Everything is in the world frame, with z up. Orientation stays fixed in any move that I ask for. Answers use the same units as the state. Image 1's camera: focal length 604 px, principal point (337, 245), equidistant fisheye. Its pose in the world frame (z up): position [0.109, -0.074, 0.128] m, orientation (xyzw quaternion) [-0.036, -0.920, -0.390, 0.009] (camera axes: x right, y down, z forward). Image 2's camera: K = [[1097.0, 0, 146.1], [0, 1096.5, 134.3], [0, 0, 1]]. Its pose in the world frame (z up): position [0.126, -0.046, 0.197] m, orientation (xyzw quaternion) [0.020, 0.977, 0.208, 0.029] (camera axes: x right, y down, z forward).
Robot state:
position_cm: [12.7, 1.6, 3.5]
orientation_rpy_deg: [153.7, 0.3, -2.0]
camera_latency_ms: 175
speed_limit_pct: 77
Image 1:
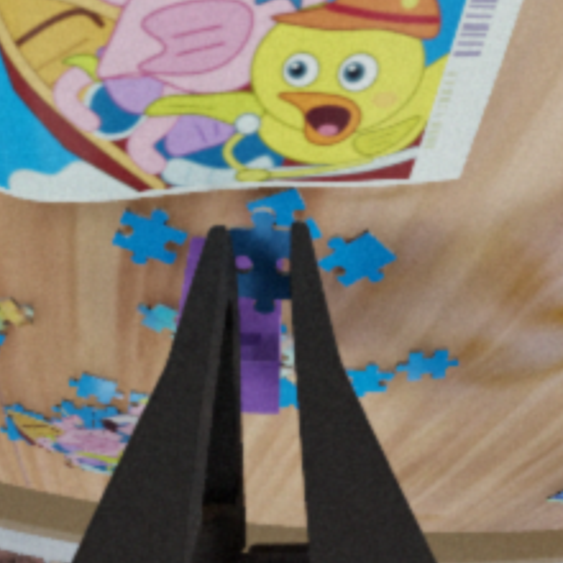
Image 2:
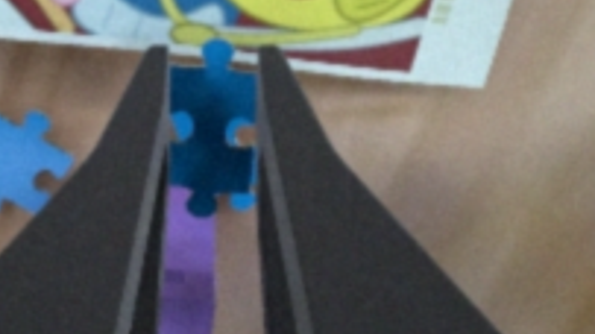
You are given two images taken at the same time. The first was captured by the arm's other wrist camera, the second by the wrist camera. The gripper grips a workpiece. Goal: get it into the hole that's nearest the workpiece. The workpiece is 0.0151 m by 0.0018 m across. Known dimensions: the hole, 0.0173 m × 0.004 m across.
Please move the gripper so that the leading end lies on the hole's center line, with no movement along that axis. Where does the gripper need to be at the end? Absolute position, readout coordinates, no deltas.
[13.7, 1.5, 3.5]
